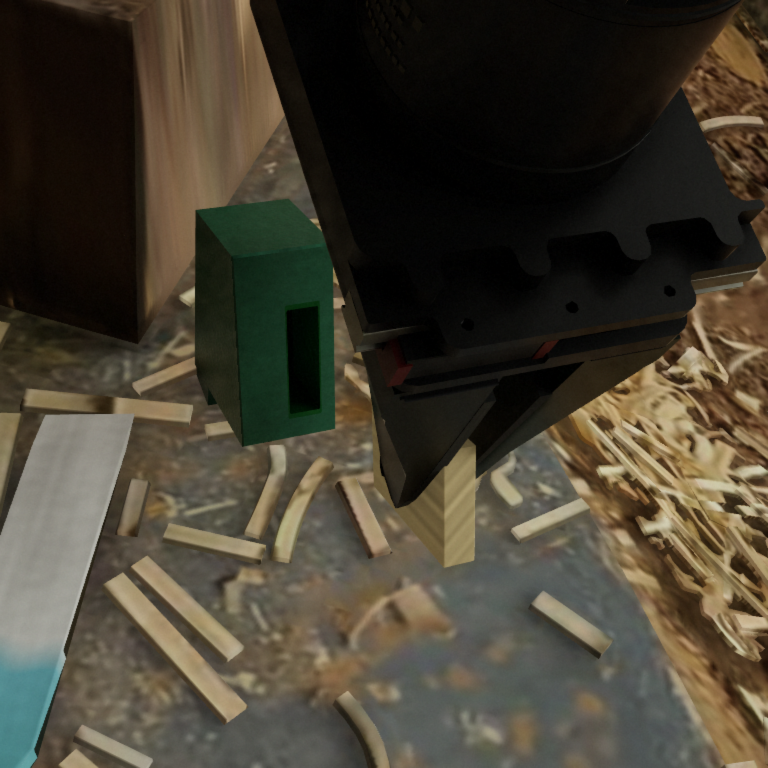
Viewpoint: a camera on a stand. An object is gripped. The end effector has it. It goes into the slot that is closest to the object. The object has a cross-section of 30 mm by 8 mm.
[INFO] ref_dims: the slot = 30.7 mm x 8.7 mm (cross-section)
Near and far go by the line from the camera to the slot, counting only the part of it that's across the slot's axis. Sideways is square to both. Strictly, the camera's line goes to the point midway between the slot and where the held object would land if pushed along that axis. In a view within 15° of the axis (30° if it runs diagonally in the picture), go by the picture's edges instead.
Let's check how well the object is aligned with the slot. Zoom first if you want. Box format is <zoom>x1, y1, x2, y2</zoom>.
<zoom>150, 290, 520, 660</zoom>
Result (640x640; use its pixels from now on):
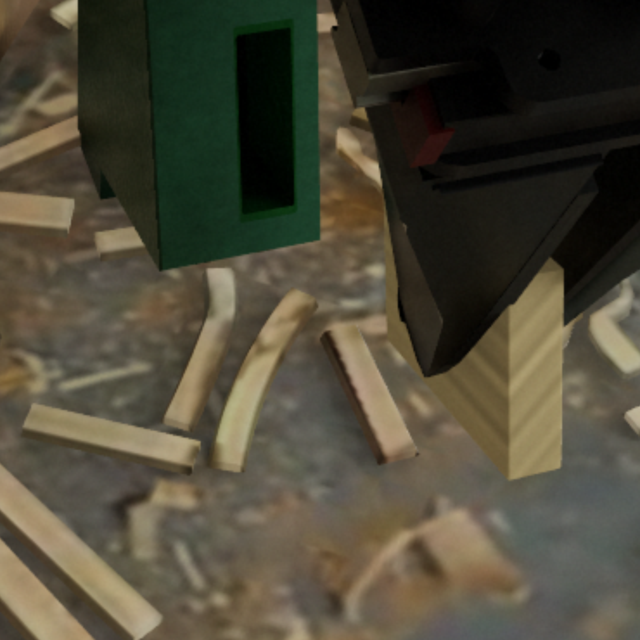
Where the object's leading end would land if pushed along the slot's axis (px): [354, 178]
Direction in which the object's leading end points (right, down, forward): [-0.38, -0.36, 0.86]
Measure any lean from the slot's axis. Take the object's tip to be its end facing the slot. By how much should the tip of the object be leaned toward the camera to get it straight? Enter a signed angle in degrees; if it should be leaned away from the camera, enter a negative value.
4.2°
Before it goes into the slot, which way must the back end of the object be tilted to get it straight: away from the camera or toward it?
The back end must be tilted 4.2° away from the camera.
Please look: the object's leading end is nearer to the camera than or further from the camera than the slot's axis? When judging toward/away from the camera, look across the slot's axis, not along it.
Further
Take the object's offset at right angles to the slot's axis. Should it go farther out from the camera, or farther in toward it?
Farther in toward the camera, 18.3 mm.
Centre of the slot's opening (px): [266, 122]
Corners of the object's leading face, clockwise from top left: [381, 157], [432, 148], [434, 329], [386, 339]
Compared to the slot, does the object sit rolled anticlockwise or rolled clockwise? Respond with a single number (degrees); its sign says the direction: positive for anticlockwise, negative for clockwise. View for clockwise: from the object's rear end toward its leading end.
-0.4
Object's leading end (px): [408, 245]
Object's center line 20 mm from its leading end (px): [462, 301]
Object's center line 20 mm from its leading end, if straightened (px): [462, 311]
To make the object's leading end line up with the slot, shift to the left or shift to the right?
Left
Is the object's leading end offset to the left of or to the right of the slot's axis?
Right
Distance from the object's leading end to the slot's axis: 19.1 mm
